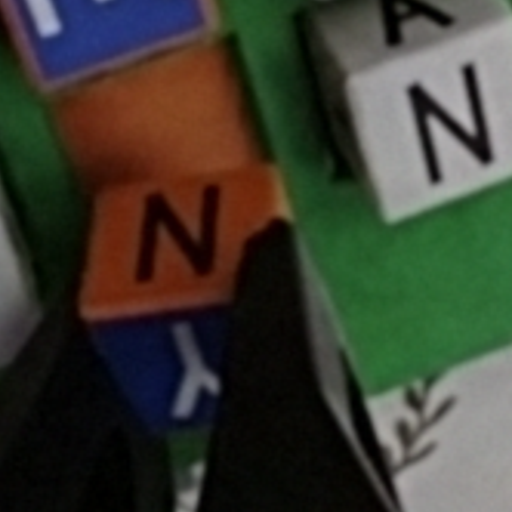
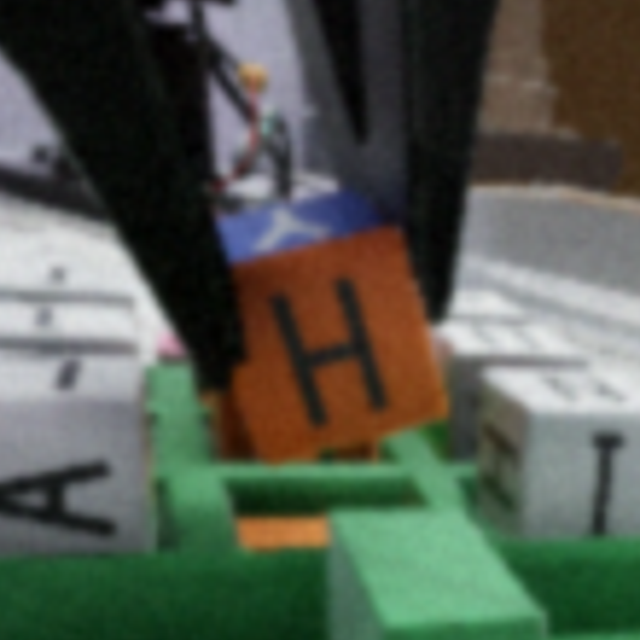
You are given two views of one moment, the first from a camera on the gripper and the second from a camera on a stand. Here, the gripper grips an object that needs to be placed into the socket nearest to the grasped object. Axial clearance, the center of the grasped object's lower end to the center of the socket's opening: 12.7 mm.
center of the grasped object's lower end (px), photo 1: (206,237)
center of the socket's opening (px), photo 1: (167,154)
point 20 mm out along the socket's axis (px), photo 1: (202,244)
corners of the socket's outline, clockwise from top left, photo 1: (38,105), (234,33), (285,199), (104,266)
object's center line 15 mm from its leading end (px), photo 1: (199,334)
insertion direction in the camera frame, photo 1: [-0.23, -0.53, 0.82]
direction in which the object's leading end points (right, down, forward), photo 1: [0.04, -0.68, 0.73]
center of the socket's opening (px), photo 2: (332,508)
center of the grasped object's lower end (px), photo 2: (345,412)
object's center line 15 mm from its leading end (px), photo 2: (302,275)
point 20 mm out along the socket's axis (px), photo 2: (330,335)
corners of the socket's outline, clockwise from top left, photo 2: (219,478), (409,476), (454,540), (238,547)
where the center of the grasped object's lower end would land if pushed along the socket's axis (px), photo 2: (346,520)
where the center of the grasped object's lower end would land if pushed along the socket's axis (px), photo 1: (184,182)

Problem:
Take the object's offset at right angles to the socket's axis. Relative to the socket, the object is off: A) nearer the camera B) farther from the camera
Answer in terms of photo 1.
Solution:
B

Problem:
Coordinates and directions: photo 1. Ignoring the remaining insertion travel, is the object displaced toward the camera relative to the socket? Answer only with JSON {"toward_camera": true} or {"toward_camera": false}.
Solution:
{"toward_camera": false}

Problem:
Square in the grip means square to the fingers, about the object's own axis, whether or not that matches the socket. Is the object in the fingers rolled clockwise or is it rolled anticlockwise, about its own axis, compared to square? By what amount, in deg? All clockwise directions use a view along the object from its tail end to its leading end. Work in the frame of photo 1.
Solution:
8° clockwise

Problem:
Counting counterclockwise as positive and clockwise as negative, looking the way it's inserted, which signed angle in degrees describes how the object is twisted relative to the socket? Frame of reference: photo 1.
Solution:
-2°

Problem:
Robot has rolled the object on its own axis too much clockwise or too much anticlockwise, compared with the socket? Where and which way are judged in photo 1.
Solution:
clockwise

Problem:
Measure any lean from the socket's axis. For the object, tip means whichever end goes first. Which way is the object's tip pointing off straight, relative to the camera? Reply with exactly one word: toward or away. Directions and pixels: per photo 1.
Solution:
toward

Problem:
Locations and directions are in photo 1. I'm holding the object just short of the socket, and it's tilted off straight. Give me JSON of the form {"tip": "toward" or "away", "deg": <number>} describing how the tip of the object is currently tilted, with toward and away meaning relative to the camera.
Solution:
{"tip": "toward", "deg": 5}

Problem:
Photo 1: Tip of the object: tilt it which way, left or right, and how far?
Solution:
18° to the left

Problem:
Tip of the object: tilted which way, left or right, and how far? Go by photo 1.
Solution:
18° to the right

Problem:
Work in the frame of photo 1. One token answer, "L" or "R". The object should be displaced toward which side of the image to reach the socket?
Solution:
L

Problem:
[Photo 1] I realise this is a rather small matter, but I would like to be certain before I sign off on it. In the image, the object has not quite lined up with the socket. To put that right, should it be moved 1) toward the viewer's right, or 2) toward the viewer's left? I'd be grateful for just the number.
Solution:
2

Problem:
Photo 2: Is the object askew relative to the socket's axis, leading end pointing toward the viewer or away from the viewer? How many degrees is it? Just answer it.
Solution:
8° away

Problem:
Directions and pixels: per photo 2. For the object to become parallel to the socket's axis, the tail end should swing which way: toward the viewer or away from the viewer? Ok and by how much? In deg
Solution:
8° away
